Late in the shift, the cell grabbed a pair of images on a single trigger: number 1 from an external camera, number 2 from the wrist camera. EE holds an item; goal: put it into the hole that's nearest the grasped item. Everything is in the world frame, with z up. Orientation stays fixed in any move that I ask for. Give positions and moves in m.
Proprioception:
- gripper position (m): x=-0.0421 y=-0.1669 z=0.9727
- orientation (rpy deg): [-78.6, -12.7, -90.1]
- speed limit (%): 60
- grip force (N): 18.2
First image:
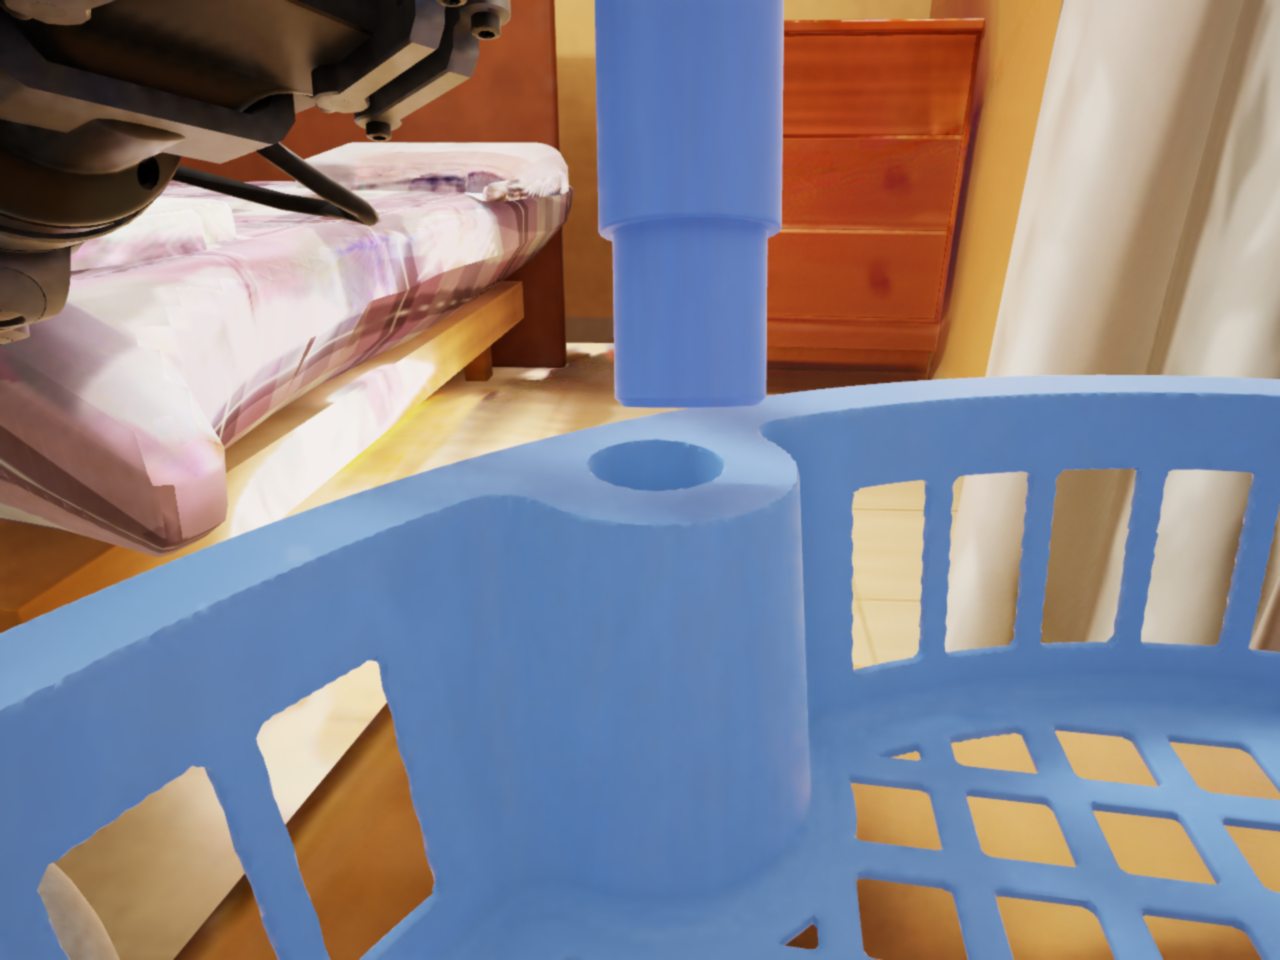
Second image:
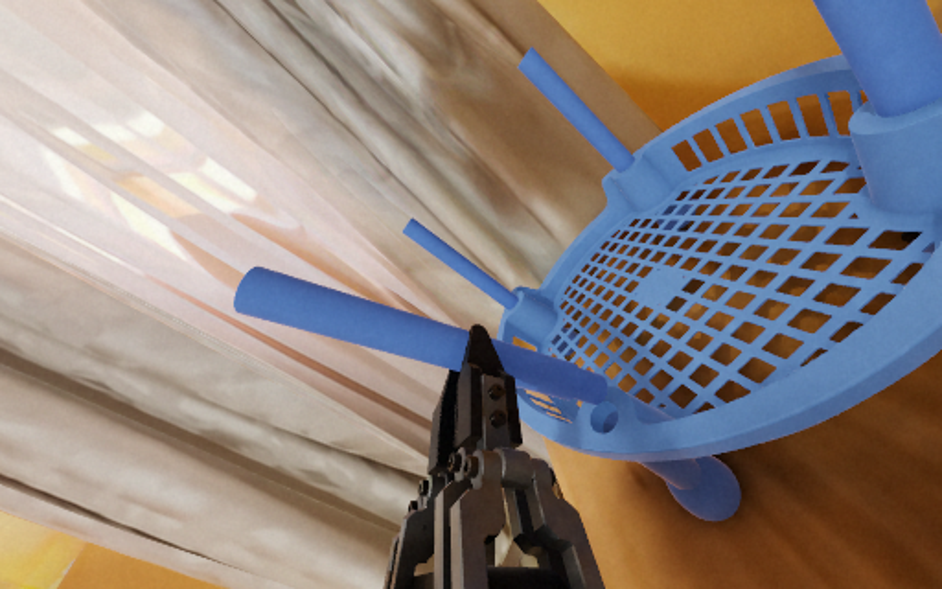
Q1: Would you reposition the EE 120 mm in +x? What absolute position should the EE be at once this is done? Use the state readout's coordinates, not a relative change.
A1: x=0.0779 y=-0.1669 z=0.9727
